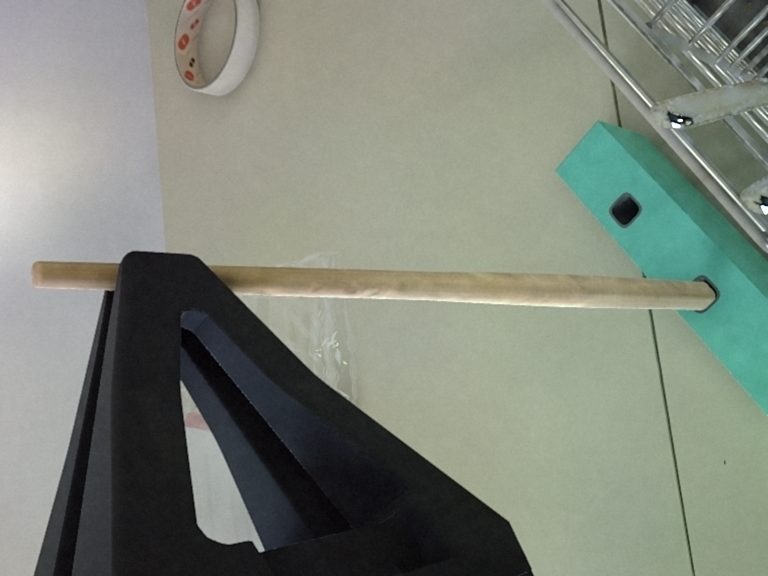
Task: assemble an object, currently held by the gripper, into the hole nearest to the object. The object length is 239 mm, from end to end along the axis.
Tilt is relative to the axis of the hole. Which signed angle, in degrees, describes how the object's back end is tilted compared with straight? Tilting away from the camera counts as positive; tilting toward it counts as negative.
+2°
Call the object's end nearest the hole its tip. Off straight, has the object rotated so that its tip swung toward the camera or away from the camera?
Toward the camera
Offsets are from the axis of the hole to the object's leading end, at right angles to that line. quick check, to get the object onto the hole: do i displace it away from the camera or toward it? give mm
away from the camera, 3.2 mm
